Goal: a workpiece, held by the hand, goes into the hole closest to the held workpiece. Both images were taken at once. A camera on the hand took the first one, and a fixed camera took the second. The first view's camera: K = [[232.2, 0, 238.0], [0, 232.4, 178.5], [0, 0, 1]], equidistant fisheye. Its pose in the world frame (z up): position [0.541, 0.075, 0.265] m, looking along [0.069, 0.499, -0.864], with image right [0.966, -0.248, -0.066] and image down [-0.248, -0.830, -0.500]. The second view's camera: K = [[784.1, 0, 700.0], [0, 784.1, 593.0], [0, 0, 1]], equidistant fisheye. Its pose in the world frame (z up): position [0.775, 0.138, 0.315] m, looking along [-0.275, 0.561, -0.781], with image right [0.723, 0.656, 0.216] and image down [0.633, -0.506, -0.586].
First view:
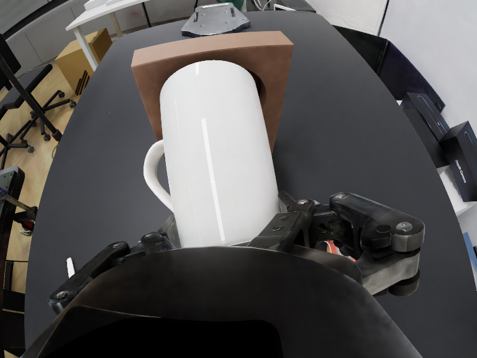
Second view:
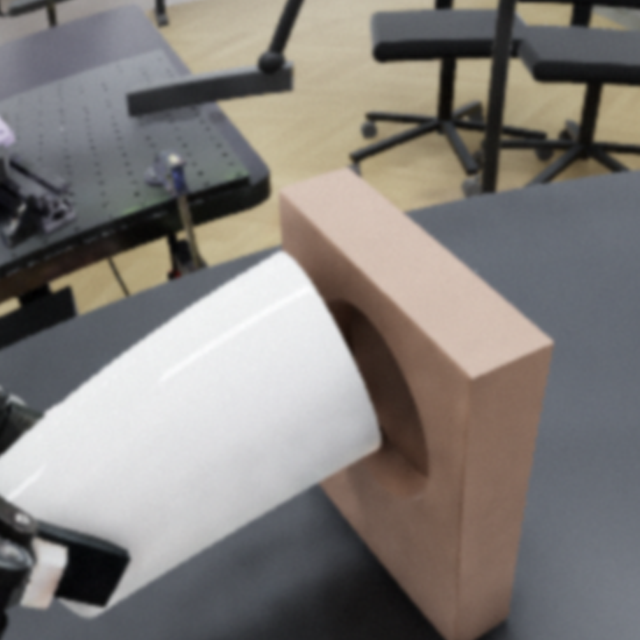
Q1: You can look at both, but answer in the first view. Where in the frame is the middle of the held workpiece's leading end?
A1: [208, 96]
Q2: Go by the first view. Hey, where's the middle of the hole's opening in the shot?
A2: [224, 104]
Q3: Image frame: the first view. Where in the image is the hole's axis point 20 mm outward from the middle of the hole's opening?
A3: [228, 117]
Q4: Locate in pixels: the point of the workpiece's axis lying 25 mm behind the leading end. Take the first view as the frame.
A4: [211, 118]
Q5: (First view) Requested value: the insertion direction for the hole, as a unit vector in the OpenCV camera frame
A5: [-0.25, -0.83, 0.50]
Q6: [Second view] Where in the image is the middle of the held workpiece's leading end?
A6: [327, 351]
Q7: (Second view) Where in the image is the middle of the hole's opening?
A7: [368, 402]
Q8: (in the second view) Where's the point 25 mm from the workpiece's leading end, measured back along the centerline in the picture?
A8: [270, 384]
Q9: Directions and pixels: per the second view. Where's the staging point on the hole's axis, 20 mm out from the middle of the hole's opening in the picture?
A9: [324, 424]
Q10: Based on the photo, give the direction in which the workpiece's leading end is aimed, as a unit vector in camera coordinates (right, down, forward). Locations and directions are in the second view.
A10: [0.74, -0.55, 0.39]
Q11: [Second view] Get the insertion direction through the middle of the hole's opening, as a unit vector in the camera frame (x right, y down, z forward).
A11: [0.66, -0.51, 0.56]
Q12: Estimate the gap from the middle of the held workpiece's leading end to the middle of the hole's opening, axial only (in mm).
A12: 8 mm
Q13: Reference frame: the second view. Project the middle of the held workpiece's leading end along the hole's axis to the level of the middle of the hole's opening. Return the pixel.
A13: [346, 342]
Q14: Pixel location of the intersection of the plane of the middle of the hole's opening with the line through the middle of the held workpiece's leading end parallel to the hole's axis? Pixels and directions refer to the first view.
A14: [206, 90]
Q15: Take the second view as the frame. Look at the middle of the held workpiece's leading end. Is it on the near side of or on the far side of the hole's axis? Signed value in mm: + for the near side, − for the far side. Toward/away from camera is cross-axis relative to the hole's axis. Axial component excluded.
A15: 3
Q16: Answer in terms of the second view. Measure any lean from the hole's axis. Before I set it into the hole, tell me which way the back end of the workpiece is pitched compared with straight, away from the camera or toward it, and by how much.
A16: Away from the camera by 10.0°
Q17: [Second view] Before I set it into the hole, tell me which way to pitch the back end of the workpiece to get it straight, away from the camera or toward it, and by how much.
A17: Toward the camera by 10.0°
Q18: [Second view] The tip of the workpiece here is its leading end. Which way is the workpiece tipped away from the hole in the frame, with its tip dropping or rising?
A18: rising
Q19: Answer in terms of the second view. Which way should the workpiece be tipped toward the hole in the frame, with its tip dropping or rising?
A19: dropping
